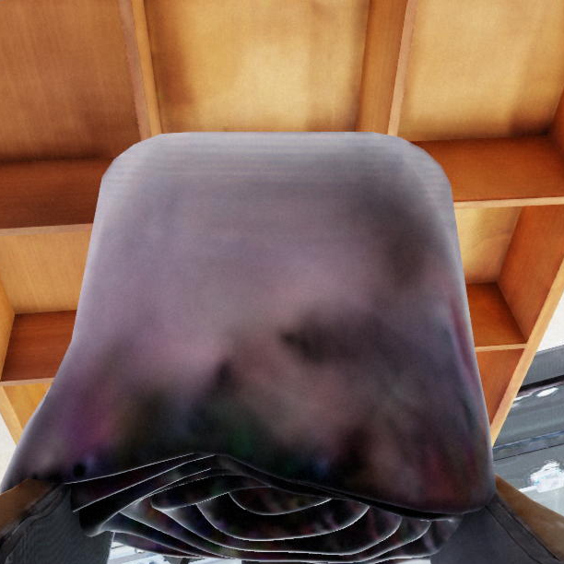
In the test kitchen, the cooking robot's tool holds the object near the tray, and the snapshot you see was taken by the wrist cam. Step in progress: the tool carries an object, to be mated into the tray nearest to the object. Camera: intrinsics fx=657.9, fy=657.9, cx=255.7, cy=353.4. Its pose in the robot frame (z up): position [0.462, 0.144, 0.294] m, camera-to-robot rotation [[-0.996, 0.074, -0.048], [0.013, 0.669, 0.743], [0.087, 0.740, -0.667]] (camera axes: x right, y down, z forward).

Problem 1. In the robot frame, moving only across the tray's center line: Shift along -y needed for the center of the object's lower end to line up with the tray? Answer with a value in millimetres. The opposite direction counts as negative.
-2.4

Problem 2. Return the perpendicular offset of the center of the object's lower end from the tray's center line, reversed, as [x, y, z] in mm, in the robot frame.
[-7.5, 2.4, 0.0]

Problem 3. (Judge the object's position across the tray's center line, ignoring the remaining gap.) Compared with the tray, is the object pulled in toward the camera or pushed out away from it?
Pulled in

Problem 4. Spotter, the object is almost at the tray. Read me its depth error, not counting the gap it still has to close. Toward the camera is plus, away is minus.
+3.6 mm

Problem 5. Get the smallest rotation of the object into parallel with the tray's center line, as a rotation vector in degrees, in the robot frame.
[15, -7, 0]

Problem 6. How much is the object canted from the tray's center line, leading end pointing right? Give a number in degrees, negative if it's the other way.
+9

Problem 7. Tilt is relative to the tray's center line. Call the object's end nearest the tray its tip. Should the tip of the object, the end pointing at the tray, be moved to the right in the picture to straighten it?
No

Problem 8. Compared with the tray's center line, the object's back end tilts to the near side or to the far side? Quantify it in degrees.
14° to the far side

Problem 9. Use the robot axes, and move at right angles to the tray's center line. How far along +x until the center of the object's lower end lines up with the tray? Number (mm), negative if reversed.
-7.5

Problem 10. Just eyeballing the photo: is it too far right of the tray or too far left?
It's too far left.

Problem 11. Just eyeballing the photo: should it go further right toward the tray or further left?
It should go further right.

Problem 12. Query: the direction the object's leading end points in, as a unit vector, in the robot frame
[-0.11, -0.26, -0.96]

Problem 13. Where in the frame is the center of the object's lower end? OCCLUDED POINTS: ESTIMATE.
[271, 252]

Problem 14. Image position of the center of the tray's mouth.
[270, 111]

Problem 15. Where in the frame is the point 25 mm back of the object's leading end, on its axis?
[270, 340]

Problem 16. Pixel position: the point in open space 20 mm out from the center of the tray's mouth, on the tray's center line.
[277, 143]

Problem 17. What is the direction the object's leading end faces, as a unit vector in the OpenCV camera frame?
[0.03, -0.89, 0.46]

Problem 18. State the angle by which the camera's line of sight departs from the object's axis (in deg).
54

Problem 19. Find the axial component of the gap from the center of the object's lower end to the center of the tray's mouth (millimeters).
75.2

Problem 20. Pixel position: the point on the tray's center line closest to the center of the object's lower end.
[301, 257]

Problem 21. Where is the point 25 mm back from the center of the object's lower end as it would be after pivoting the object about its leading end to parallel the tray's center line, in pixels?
[283, 323]

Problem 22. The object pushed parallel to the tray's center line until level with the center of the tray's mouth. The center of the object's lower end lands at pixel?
[248, 105]
